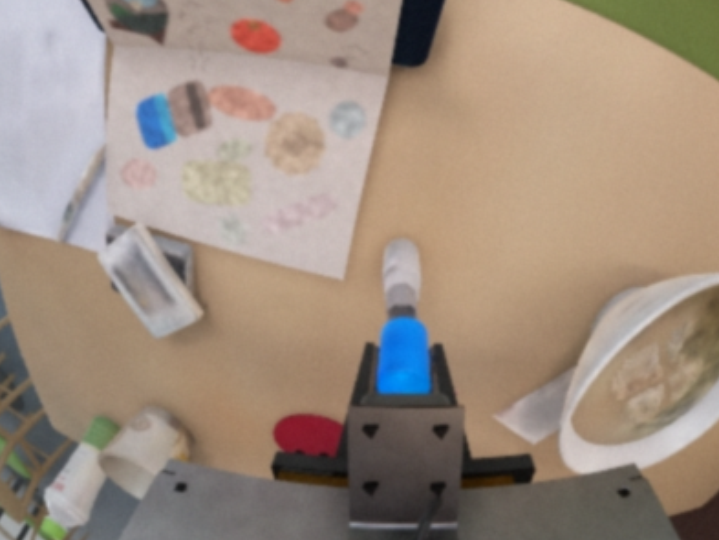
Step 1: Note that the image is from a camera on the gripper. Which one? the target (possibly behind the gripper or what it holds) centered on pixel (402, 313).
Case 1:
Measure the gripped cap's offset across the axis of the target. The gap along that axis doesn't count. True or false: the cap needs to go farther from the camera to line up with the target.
True
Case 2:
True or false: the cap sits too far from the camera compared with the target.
False
